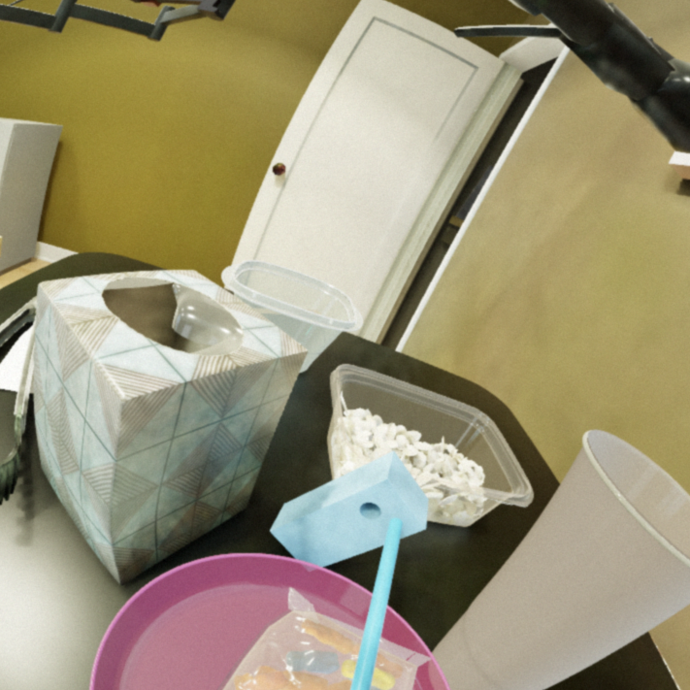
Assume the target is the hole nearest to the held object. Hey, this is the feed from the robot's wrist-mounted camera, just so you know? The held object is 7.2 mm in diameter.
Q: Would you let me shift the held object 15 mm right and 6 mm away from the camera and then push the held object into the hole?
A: No. That move goes the wrong way. Tilt the held object's rear end 3 deg towards the camera, pivoting on its leading end. Move the held object 15 mm left and 6 mm away from the camera. Then push it straight in.
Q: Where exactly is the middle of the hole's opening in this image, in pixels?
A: (370, 511)
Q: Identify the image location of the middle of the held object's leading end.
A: (396, 521)
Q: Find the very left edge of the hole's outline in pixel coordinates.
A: (359, 508)
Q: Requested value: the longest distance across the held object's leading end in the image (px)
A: 14 px
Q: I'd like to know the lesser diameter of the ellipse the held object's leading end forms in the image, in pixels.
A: 10 px
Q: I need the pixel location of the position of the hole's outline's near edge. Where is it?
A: (372, 502)
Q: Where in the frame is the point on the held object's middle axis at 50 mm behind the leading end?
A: (380, 597)
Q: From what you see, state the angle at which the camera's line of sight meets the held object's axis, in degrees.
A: 44 deg
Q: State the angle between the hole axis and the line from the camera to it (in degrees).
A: 41 deg
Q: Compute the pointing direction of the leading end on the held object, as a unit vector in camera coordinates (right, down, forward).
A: [0.12, -0.48, 0.87]
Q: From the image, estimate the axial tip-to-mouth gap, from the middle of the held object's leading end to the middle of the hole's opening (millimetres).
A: 11 mm
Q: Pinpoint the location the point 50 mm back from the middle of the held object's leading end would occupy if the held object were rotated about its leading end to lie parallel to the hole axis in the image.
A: (383, 595)
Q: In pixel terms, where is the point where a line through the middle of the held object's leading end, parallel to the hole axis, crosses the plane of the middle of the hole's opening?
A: (398, 508)
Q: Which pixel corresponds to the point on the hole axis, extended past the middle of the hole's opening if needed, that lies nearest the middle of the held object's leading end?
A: (366, 524)
